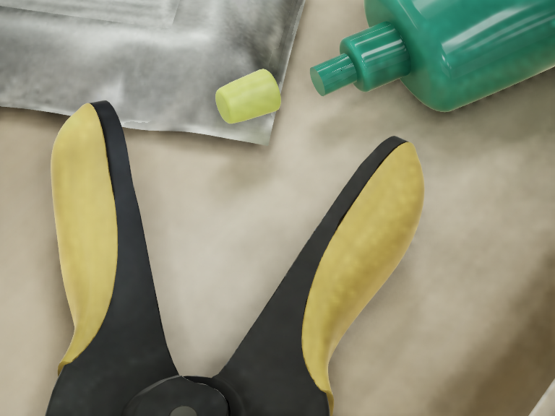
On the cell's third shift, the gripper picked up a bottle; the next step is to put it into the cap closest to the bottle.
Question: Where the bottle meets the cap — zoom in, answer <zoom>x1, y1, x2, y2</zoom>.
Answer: <zoom>230, 10, 430, 210</zoom>
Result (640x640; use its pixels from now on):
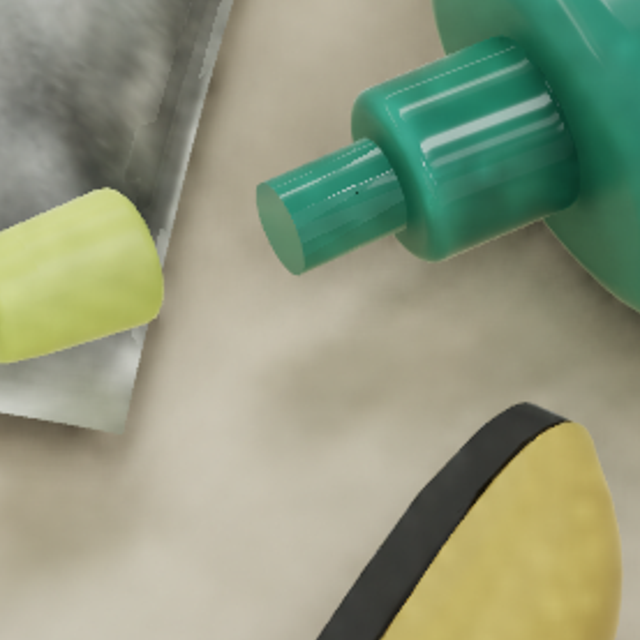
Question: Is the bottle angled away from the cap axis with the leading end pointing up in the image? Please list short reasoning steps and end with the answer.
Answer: Leading end at (279, 229)
30 mm back along its center line: (580, 98)
If it were straight, that would be at (575, 120)
The difference has a component of 19.2 px up in the image
At about 11.46 px/mm, that's 19.2 / 11.46 = 1.7 mm
Its tail end leans asin(1.7 / 30) = 3° that way, so its leading end points down in the image
So: No
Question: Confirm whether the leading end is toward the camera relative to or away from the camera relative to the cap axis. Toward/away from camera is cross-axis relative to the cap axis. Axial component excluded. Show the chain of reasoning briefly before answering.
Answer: Leading end at (279, 229), cap at (133, 252)
Gap along the axis ≈ 14.6 mm
Pushed straight in, it lands at (129, 284)
Its miss has a component of 14.4 px away from the camera
Scale that way ≈ 4.25 px/mm
Offset = 14.4 / 4.25 = 3.4 mm
So: Away
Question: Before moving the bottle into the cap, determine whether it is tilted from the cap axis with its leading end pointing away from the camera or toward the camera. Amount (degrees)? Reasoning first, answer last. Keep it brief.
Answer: Leading end at (279, 229)
30 mm back along its center line: (580, 98)
If it were straight, that would be at (575, 120)
The difference has a component of 14.1 px toward the camera
At about 5.19 px/mm, that's 14.1 / 5.19 = 2.7 mm
Its tail end leans asin(2.7 / 30) = 5° that way, so its leading end points away from the camera
So: Away, 5°
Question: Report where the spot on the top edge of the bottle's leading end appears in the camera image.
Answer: (259, 182)
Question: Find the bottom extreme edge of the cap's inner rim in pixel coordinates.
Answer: (153, 307)
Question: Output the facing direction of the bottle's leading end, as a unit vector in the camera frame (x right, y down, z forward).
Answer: [-0.88, 0.40, -0.24]
